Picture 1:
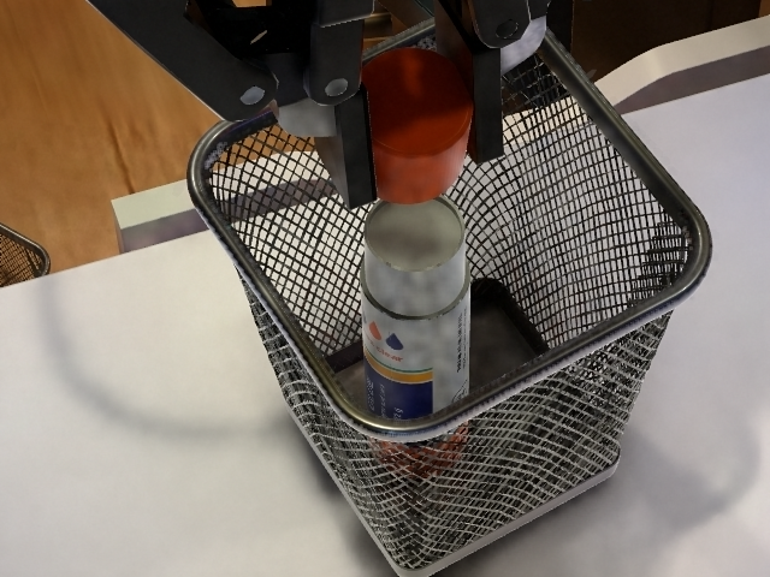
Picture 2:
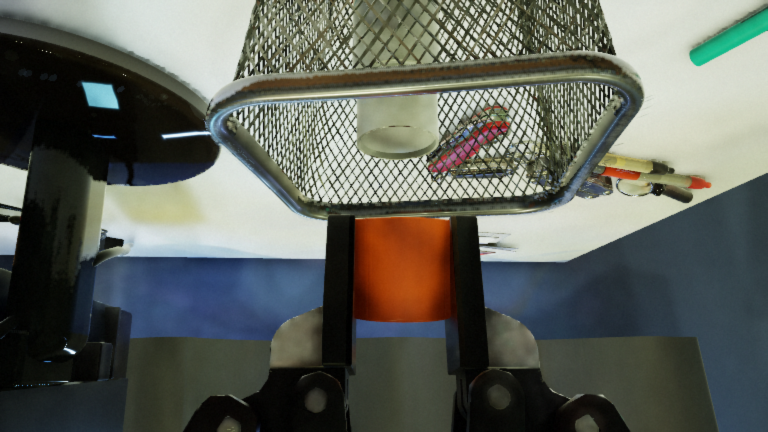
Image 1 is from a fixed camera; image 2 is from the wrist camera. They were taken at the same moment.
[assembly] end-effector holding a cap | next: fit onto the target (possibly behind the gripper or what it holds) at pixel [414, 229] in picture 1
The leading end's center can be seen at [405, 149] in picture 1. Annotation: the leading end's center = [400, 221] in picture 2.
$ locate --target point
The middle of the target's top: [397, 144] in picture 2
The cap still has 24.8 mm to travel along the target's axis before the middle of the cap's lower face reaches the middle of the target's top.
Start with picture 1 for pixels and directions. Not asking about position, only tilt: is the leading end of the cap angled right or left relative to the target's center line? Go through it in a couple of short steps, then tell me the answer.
Leading end at [405, 149]
20 mm back along its center line: [410, 110]
If it were straight, that would be at [403, 96]
The difference has a component of 6.4 px right
At about 4.53 px/mm, that's 6.4 / 4.53 = 1.4 mm
Its tail end leans asin(1.4 / 20) = 4° that way, so its leading end points left
Final answer: Left
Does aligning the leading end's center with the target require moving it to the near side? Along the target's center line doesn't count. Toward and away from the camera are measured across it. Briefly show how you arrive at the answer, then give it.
Picture 1: leading end at [405, 149], target at [414, 229]
Picture 2: leading end at [400, 221], target at [397, 144]
Let g be the gap along the axis, d the offset away from picture 1's camera, and s the offset to the right in picture 1
s ≈ -1.8 mm
In picture 1 it looks 18.2 mm out along the axis: 0.57 g + 0.83 d = 18.2
In picture 2 it looks 20.4 mm out along the axis: 0.91 g - 0.37 d + 0.18 s = 20.4
Solving: g = 24.8 mm, d = 4.9 mm
Final answer: Yes
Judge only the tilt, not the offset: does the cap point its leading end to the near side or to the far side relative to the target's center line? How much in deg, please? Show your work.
Leading end at [405, 149]
20 mm back along its center line: [410, 110]
If it were straight, that would be at [403, 96]
The difference has a component of 13.6 px to the near side
At about 3.61 px/mm, that's 13.6 / 3.61 = 3.8 mm
Its tail end leans asin(3.8 / 20) = 11° that way, so its leading end points to the far side
Final answer: 11 deg to the far side
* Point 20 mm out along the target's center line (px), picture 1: [413, 180]
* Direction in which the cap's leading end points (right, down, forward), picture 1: [-0.05, 0.38, 0.92]
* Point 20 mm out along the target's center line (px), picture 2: [398, 209]
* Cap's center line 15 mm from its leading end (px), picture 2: [400, 277]
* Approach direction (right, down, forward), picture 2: [-0.01, -0.96, 0.28]
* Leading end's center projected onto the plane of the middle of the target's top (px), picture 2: [399, 136]
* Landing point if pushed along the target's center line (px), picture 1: [406, 212]
